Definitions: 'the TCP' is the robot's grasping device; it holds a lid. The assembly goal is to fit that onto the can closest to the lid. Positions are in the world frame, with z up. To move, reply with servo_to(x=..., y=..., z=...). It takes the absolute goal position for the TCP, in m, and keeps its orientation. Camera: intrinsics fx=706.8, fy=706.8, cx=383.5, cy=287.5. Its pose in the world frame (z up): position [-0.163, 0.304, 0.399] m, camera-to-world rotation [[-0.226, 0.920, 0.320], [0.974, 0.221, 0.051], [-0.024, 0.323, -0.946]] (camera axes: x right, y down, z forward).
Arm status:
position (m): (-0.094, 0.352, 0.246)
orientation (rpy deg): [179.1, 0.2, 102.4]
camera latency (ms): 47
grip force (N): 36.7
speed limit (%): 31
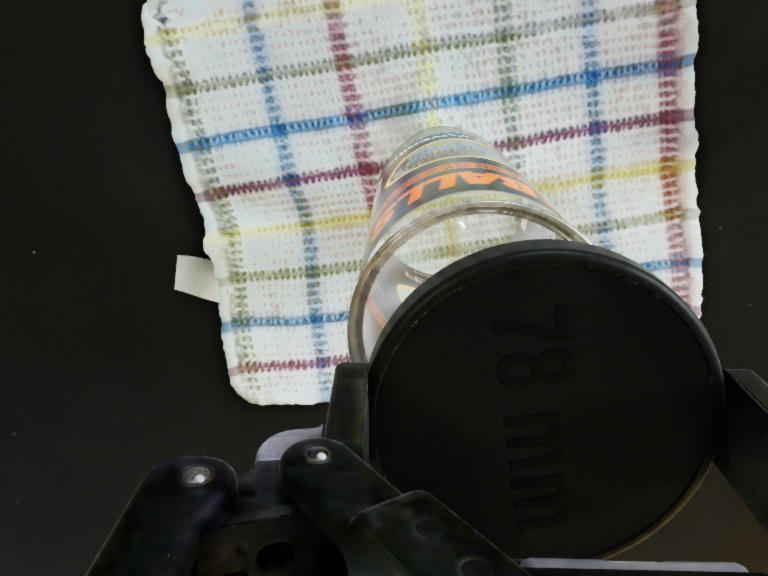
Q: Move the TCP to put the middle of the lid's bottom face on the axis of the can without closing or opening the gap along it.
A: servo_to(x=-0.095, y=0.344, z=0.246)

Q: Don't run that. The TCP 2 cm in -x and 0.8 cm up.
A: servo_to(x=-0.114, y=0.352, z=0.254)
